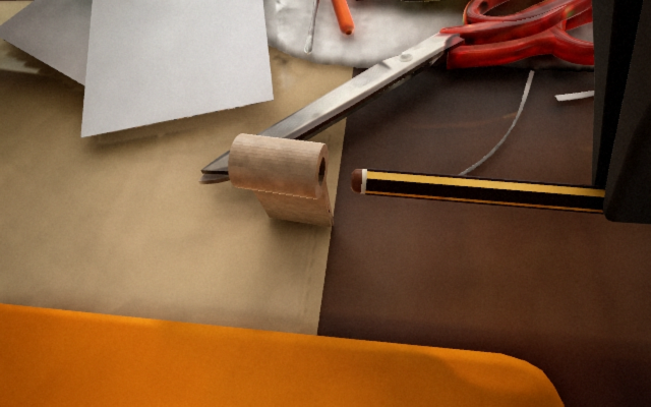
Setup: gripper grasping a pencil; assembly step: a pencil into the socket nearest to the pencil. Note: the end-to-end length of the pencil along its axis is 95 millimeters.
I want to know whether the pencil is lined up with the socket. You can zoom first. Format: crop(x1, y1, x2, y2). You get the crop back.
crop(280, 50, 500, 270)
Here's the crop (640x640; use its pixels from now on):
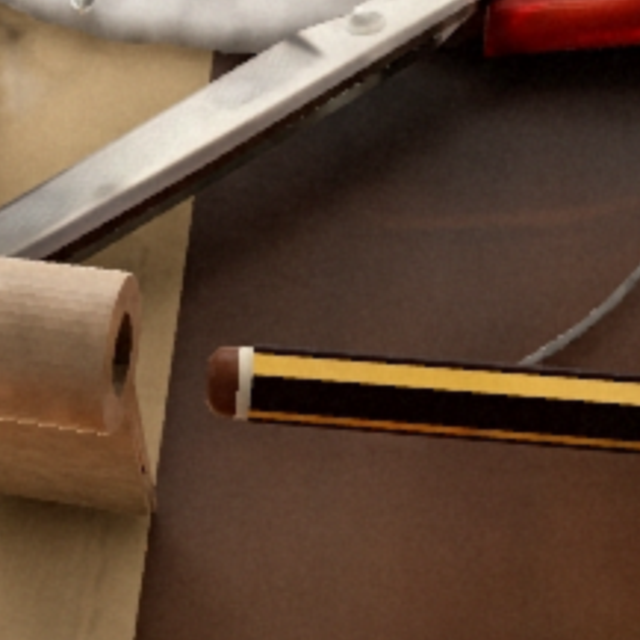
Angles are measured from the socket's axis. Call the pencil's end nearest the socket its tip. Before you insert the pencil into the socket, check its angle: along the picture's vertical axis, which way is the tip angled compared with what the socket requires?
Down
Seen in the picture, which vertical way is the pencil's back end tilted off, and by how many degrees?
Up, 3°
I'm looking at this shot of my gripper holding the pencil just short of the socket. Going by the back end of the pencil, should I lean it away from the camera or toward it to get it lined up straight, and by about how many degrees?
Toward the camera, 7°
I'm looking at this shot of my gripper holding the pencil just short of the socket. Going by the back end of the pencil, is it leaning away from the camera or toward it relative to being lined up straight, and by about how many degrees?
Away from the camera, 7°
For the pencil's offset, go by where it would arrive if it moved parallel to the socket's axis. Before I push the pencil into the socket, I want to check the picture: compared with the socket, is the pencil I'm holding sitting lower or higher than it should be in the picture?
lower
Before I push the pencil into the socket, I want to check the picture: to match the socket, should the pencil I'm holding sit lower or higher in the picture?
higher
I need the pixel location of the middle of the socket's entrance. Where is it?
(122, 354)
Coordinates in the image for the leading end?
(207, 379)
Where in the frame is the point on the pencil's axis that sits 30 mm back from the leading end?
(536, 406)
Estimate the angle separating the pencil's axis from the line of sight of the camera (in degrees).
90 degrees
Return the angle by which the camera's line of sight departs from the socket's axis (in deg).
78 degrees
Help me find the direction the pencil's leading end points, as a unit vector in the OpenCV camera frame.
[-0.99, -0.08, 0.07]
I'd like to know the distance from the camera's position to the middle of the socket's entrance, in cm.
10.5 cm
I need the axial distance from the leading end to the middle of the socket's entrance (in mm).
8.6 mm
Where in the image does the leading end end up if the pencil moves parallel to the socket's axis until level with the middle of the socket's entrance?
(116, 367)
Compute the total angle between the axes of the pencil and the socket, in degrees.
8 degrees
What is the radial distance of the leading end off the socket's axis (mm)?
2.2 mm
